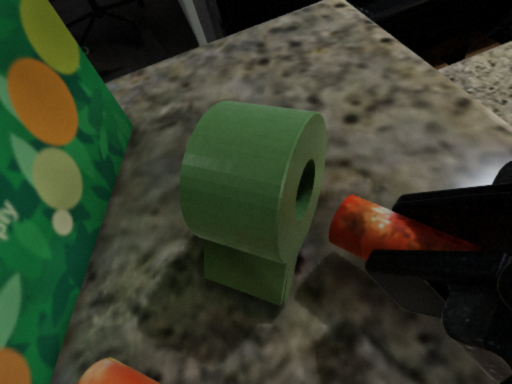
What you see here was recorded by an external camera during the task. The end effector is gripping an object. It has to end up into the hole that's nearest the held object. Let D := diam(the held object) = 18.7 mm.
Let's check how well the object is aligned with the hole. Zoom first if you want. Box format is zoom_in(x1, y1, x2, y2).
zoom_in(260, 120, 460, 320)
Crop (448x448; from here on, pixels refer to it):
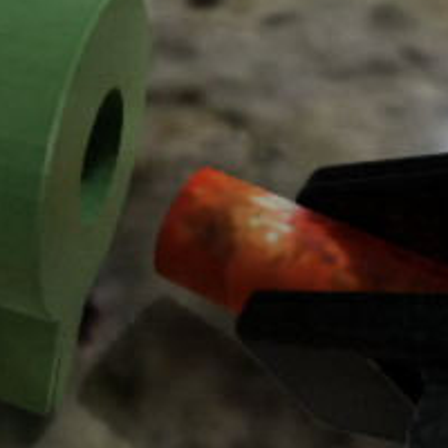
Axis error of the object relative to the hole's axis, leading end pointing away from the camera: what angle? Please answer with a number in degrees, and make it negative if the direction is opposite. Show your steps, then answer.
If it were straight, the object would be seen about 84° from end-on
It's seen about 71° from end-on
Its rear end leans 84 - 71 = 13° nearer to the camera, so its leading end points further from the camera
Answer: 13
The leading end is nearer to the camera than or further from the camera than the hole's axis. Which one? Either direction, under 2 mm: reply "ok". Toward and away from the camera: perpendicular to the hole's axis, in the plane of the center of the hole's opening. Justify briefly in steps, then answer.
Leading end at (185, 222), hole at (102, 156)
Gap along the axis ≈ 12.7 mm
Pushed straight in, it lands at (107, 203)
Its miss has a component of 15.7 px further from the camera
Scale that way ≈ 1.42 px/mm
Offset = 15.7 / 1.42 = 11.1 mm
Answer: further
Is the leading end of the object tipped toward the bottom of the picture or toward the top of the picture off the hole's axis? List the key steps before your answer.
Leading end at (185, 222)
20 mm back along its center line: (312, 280)
If it were straight, that would be at (322, 255)
The difference has a component of 25.0 px toward the bottom of the picture
At about 6.93 px/mm, that's 25.0 / 6.93 = 3.6 mm
Its rear end leans asin(3.6 / 20) = 10° that way, so its leading end points toward the top of the picture
Answer: up
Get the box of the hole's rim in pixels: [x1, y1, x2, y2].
[79, 87, 123, 224]
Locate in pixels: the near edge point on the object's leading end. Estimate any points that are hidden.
(165, 216)
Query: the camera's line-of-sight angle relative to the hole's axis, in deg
77 degrees
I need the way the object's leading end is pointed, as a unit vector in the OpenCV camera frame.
[-0.74, -0.36, 0.56]
